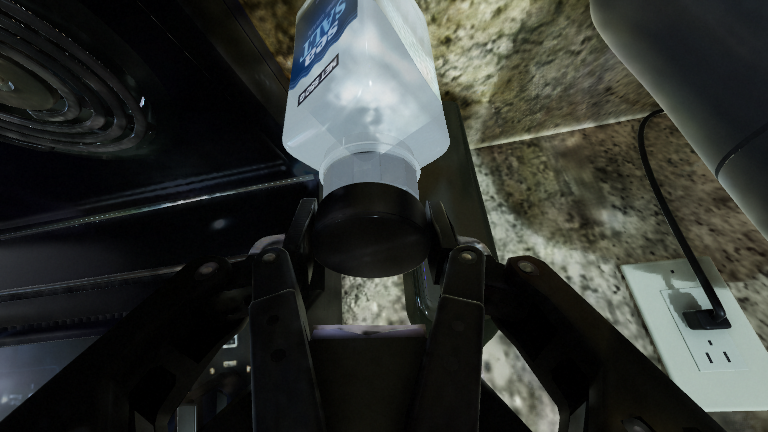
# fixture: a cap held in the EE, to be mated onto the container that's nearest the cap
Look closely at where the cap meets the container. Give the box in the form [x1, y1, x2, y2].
[280, 130, 460, 310]
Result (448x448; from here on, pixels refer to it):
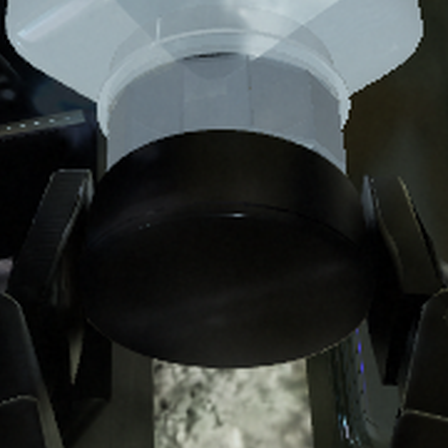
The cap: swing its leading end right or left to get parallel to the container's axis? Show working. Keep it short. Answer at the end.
Leading end at (228, 225)
10 mm back along its center line: (227, 266)
If it were straight, that would be at (231, 272)
The difference has a component of 3.0 px left
At about 5.14 px/mm, that's 3.0 / 5.14 = 0.6 mm
Its rear end leans asin(0.6 / 10) = 3° that way, so its leading end points right
Answer: Left
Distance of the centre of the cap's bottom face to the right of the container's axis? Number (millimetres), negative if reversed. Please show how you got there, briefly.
Leading end at (228, 225), container at (229, 191)
Gap along the axis ≈ 7.7 mm
Pushed straight on, it lands at (226, 191)
Its miss has a component of 2.2 px left
Scale that way ≈ 4.82 px/mm
Offset = 2.2 / 4.82 = 0.5 mm
Answer: -0.5
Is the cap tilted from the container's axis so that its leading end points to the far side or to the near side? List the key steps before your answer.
Leading end at (228, 225)
10 mm back along its center line: (227, 266)
If it were straight, that would be at (231, 272)
The difference has a component of 4.1 px to the near side
At about 1.75 px/mm, that's 4.1 / 1.75 = 2.3 mm
Its rear end leans asin(2.3 / 10) = 13° that way, so its leading end points to the far side
Answer: Far side
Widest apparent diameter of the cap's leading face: 274 px
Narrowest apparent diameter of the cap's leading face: 168 px
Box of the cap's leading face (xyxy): [90, 128, 363, 295]
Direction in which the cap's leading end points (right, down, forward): [-0.01, -0.79, 0.62]
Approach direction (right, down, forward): [-0.07, -0.91, 0.42]
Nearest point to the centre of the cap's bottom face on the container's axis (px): (231, 225)
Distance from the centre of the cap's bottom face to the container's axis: 0.5 mm
